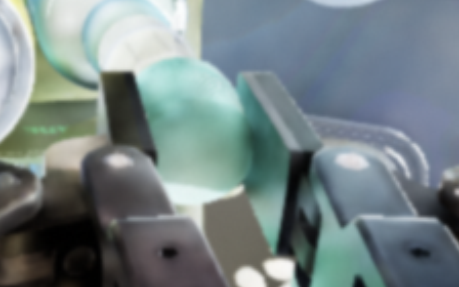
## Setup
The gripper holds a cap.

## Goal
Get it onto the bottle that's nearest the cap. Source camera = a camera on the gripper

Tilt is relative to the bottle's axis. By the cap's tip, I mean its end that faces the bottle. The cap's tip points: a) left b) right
b
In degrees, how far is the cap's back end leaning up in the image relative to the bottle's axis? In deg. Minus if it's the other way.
-5
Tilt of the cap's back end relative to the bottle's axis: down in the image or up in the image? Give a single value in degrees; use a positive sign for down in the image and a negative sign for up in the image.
5
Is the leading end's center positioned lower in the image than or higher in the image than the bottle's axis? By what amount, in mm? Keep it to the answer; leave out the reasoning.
higher, 0.3 mm
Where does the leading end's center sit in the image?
(177, 107)
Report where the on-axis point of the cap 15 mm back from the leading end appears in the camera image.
(188, 140)
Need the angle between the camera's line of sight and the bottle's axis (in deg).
25°
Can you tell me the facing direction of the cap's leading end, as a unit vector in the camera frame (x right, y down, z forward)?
[0.00, -0.42, 0.91]
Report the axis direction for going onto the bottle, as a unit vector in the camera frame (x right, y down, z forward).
[-0.10, -0.33, 0.94]
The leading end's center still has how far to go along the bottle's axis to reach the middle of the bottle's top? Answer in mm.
10.6 mm
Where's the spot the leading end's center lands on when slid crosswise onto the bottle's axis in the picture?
(177, 108)
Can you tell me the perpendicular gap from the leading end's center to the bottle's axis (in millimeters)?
0.3 mm
